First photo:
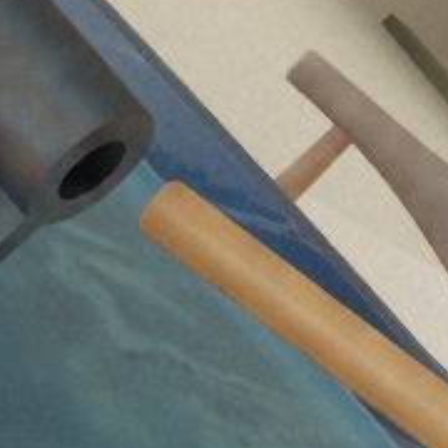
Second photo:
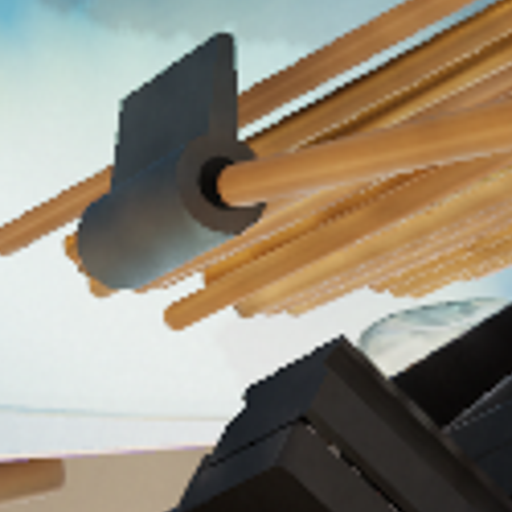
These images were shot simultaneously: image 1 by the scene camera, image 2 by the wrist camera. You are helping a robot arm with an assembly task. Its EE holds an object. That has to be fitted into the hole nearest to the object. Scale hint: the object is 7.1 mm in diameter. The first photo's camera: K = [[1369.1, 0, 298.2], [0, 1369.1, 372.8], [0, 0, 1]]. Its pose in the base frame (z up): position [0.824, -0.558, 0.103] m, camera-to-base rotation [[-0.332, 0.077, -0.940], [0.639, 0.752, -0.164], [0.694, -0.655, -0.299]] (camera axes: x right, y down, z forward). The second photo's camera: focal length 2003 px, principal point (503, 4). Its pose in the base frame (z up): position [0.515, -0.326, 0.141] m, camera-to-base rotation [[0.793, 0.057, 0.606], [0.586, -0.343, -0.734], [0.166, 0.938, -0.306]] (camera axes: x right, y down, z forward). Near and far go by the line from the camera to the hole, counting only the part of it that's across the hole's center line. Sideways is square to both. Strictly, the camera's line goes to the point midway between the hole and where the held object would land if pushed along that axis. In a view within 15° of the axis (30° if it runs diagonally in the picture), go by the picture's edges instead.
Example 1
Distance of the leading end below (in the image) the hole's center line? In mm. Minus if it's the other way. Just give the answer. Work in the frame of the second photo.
1.6

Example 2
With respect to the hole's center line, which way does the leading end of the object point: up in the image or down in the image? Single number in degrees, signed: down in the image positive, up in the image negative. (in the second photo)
-7

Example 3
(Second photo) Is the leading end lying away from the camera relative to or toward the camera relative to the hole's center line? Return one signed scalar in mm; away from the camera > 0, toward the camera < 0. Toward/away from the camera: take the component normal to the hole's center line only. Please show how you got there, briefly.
The second photo: leading end at (236, 185), hole at (223, 182)
The first photo: leading end at (157, 204), hole at (92, 170)
Let g be the gap along the axis, d the offset away from the second photo's camera, and s the offset downward in the second photo
s ≈ 1.6 mm
In the second photo it looks 1.8 mm out along the axis: 0.55 g + 0.84 d = 1.8
In the first photo it looks 7.4 mm out along the axis: 0.93 g - 0.26 d - 0.26 s = 7.4
Solving: g = 7.6 mm, d = -2.8 mm
Final answer: -2.8

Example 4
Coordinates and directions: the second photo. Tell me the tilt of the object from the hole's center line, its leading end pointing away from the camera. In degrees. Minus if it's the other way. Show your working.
If it were straight, the object would be seen about 34° from end-on
It's seen about 24° from end-on
Its rear end leans 34 - 24 = 10° toward the camera, so its leading end points away from the camera
Final answer: 10
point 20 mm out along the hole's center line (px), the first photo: (204, 303)
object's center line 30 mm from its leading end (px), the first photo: (371, 366)
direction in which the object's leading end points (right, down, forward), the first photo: [-0.79, -0.60, 0.11]
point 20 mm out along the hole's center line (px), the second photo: (282, 148)
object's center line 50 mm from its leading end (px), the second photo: (374, 154)
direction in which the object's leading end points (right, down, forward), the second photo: [-0.51, 0.17, 0.84]
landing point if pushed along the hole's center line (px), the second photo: (215, 198)
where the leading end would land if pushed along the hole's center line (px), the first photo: (115, 155)
